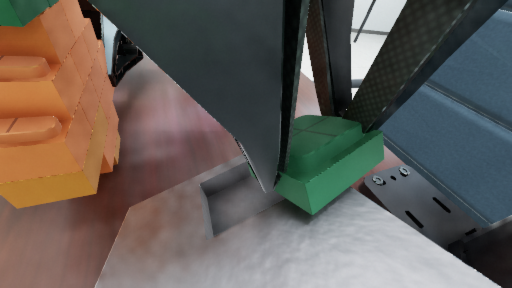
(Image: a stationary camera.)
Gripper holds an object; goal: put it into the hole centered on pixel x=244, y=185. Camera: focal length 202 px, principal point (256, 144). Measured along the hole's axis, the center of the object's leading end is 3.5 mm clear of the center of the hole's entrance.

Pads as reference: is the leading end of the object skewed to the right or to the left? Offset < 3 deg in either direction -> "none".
none
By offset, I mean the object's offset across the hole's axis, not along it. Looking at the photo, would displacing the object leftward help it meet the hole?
Yes
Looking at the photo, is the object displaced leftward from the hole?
No
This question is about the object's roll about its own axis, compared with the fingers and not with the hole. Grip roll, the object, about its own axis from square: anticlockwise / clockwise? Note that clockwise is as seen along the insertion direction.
Anticlockwise
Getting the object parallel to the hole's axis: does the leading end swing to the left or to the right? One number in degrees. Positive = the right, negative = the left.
3
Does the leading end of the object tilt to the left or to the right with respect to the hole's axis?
Left
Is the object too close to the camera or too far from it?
Too close
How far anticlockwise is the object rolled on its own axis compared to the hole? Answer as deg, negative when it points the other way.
13
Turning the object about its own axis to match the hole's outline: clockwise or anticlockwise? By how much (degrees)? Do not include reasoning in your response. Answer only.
Clockwise, 13 deg
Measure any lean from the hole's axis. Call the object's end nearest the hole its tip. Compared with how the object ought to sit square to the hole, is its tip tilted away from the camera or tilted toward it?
Toward it
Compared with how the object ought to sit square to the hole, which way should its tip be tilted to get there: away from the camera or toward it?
Away from the camera
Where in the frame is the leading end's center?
(311, 168)
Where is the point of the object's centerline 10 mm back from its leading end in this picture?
(305, 141)
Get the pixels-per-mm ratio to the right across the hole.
2.5
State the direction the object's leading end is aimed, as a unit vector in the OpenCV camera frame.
[0.28, 0.89, 0.35]
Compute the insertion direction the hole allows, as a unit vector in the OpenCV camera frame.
[0.32, 0.86, 0.40]
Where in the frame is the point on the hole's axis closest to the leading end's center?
(241, 177)
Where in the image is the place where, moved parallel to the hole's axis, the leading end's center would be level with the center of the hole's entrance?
(313, 176)
